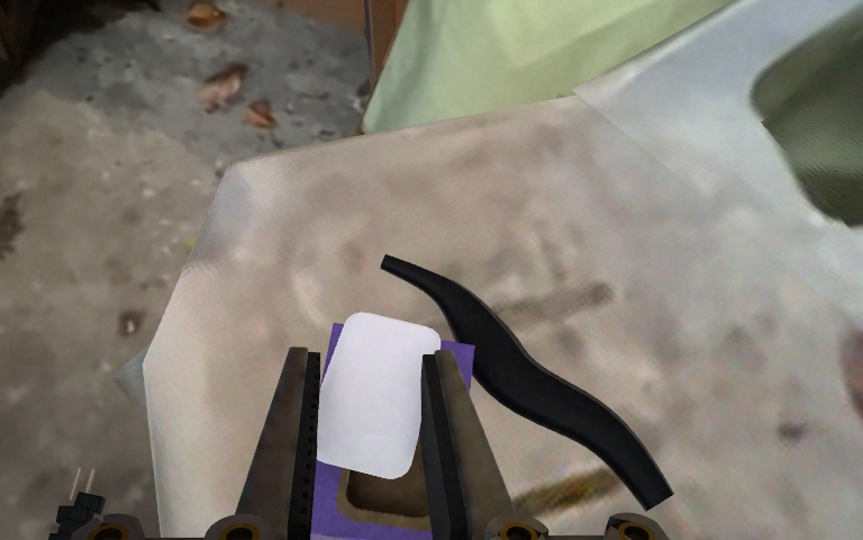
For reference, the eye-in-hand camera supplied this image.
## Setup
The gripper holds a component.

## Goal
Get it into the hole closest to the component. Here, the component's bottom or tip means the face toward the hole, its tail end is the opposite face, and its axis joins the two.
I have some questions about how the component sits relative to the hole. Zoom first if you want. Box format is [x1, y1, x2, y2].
[210, 220, 530, 540]
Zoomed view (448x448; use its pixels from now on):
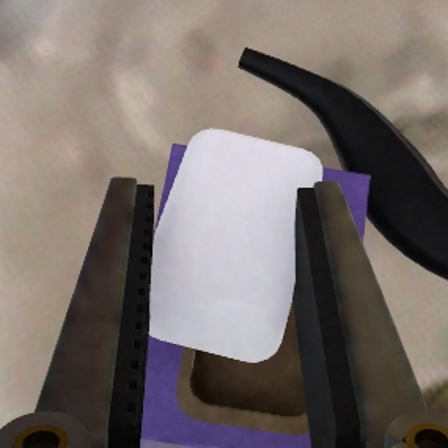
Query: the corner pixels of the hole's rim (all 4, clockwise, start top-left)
(218,214), (336,233), (313,420), (185,401)
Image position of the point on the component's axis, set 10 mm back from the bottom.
(233,233)
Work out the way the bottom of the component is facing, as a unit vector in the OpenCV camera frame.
[-0.11, 0.66, 0.74]
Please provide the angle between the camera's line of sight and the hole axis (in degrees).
15
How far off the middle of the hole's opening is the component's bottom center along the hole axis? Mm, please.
Can't tell exactly from nearly end-on: roughly 19 to 44 mm. A look from the side would settle it.
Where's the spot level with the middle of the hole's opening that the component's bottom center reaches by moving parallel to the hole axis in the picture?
(224,309)
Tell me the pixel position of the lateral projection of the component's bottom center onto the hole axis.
(275,267)
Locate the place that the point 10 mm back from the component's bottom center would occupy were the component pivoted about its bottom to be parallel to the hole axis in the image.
(233,246)
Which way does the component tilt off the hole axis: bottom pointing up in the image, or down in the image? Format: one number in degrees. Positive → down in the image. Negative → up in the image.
+15
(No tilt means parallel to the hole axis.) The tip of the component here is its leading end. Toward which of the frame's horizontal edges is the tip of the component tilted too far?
Toward the bottom edge
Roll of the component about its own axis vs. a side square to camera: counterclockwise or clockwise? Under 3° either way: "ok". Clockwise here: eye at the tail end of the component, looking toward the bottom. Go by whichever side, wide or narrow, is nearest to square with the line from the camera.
Clockwise
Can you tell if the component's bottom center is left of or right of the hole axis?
Left
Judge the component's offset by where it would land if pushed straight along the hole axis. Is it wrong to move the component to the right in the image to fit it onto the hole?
No
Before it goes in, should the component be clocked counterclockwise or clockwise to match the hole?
counterclockwise
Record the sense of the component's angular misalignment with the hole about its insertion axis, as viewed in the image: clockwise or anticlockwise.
clockwise
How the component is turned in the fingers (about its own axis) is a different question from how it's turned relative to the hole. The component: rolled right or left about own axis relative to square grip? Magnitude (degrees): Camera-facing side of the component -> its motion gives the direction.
15° left
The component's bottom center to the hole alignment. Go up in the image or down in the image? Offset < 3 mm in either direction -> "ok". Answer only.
ok
